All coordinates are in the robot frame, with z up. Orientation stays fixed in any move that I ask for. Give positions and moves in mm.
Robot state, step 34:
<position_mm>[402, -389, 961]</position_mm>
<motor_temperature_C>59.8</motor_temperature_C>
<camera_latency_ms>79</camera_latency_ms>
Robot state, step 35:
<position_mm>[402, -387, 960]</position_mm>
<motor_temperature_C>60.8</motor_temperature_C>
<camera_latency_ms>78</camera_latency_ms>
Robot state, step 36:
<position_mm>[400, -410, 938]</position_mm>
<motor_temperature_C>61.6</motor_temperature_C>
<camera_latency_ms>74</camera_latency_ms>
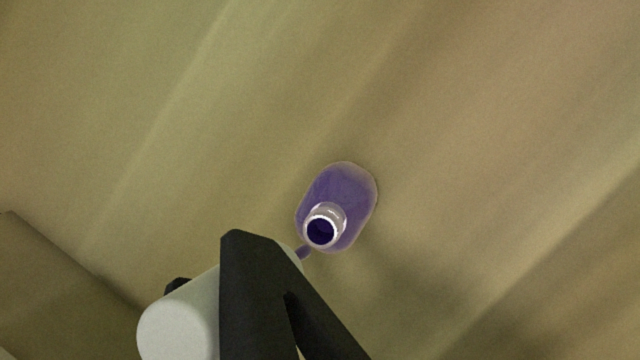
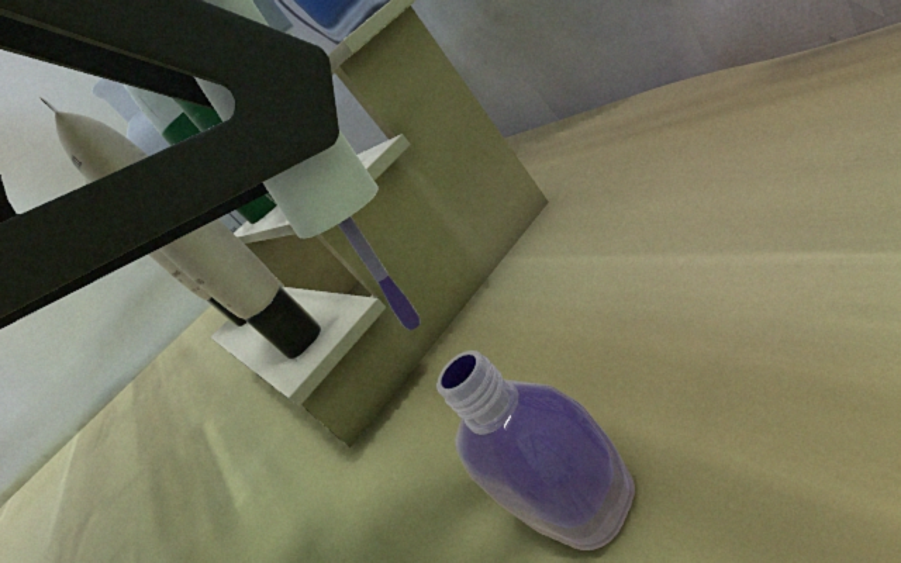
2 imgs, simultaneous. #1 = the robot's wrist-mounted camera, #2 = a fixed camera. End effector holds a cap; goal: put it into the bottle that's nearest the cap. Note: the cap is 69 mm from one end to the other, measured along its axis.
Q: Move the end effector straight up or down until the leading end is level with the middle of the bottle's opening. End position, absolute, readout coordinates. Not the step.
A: [400, -410, 924]
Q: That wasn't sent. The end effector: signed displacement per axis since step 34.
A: [-2, -21, -23]
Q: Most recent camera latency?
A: 74 ms
